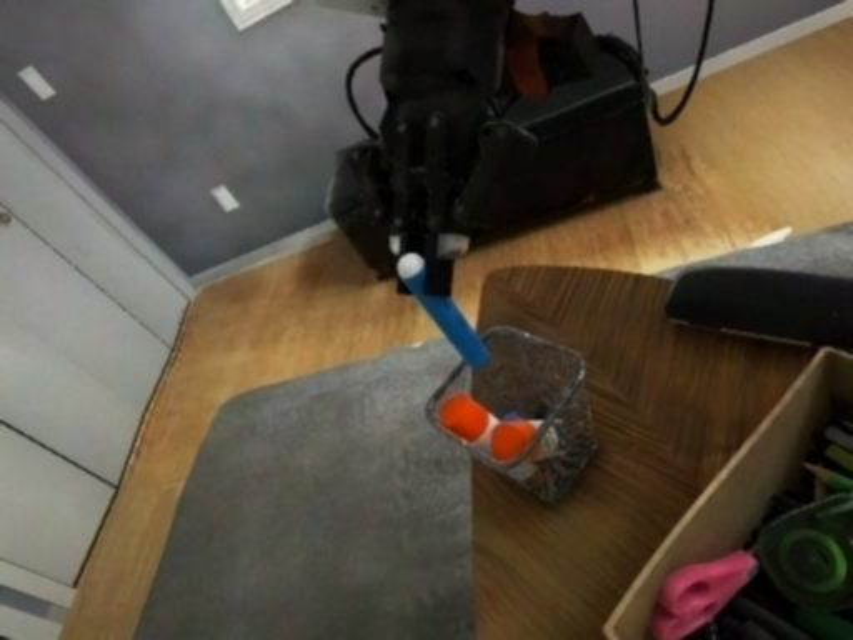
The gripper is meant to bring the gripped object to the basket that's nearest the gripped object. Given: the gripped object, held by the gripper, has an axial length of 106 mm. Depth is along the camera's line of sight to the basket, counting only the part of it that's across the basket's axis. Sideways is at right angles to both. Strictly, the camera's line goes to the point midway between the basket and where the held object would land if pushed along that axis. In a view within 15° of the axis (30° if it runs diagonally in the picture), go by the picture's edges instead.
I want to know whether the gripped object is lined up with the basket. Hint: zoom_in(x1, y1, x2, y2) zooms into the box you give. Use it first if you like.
zoom_in(400, 240, 710, 550)
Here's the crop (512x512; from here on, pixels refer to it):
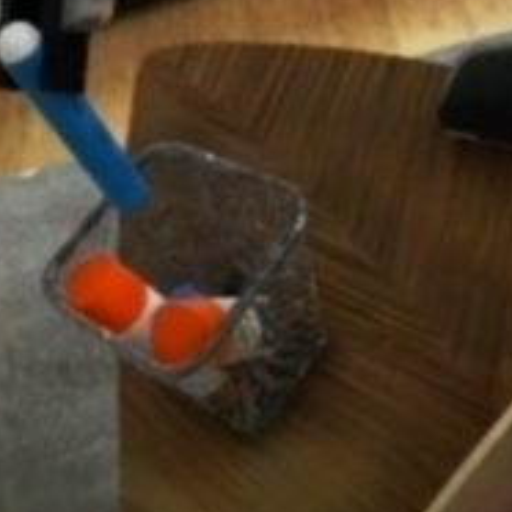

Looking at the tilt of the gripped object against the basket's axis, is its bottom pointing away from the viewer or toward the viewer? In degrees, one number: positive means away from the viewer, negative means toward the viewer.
0

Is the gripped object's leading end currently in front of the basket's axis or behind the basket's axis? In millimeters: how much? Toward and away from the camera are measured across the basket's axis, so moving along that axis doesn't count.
Behind, 17 mm

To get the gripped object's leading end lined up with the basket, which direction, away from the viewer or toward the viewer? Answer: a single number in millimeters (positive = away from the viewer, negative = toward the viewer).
-17

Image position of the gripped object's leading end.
x=130, y=196

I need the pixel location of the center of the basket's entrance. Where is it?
x=165, y=246

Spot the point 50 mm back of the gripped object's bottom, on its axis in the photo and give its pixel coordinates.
x=77, y=125

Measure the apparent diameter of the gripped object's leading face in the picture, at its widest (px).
39 px

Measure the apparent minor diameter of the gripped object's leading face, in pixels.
28 px

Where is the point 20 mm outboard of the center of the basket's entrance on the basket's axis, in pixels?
x=147, y=220

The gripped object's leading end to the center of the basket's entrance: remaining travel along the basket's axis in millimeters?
20 mm

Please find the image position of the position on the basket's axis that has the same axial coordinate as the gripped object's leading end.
x=147, y=220

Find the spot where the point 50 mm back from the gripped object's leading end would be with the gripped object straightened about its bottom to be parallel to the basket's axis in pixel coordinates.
x=79, y=125

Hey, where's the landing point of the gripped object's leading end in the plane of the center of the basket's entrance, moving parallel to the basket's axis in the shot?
x=148, y=222
